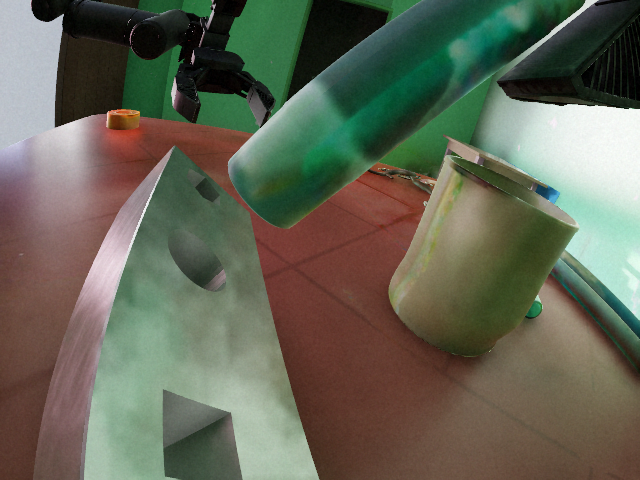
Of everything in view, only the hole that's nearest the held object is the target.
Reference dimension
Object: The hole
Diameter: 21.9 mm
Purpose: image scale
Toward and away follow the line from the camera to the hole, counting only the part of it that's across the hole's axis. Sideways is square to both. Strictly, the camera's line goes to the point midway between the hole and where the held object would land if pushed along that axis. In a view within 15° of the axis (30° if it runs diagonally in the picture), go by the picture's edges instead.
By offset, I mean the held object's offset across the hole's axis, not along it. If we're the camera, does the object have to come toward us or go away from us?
away from us

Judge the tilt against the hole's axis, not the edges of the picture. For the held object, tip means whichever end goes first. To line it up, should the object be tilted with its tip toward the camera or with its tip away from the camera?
Tilt it 8° with its tip toward the camera.

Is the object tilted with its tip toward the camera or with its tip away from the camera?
It's tilted 8° with its tip away from the camera.
